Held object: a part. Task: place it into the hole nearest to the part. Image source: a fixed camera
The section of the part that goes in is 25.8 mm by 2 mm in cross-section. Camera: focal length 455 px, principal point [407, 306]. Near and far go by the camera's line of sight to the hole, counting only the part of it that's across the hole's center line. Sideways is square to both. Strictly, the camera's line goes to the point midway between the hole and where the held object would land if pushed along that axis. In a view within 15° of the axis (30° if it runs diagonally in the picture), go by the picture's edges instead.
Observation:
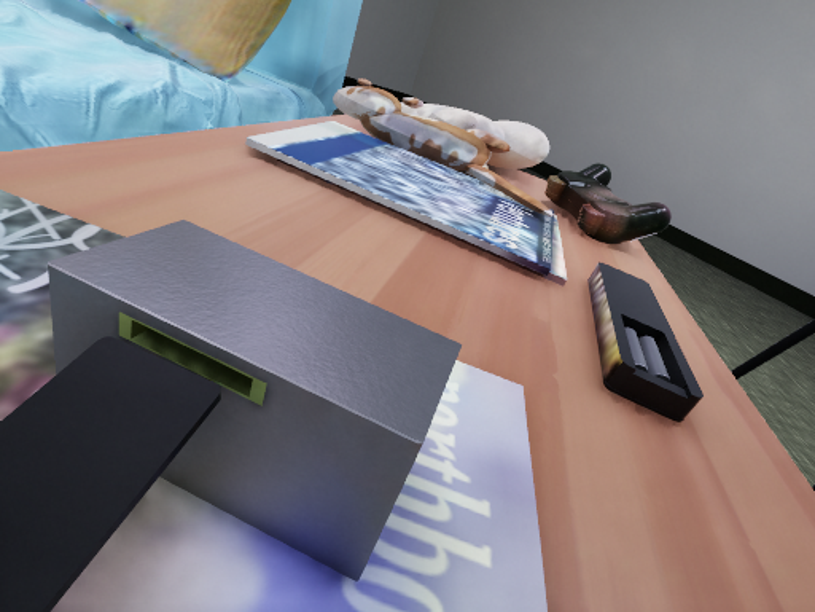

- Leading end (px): [165, 362]
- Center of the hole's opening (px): [190, 358]
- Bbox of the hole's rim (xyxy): [130, 319, 252, 397]
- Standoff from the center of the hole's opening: 7.3 mm
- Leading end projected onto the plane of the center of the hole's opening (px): [193, 344]
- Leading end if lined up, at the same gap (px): [162, 377]
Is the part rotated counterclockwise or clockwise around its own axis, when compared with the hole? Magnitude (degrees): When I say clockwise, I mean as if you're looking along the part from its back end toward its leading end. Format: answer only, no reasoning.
2 deg counterclockwise
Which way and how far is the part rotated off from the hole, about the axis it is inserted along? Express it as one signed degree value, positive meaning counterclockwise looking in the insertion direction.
+2°
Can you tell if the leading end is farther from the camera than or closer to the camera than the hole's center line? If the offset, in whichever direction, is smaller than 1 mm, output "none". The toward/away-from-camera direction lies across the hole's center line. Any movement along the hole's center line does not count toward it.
Closer
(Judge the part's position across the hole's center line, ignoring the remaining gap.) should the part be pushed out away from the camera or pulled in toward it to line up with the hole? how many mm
pushed out away from the camera, 3.3 mm
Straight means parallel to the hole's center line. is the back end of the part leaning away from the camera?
yes
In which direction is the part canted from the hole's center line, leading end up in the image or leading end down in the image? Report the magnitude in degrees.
11 deg up
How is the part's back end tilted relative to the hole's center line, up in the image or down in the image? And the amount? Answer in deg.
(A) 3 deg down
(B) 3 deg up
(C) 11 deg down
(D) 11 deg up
C
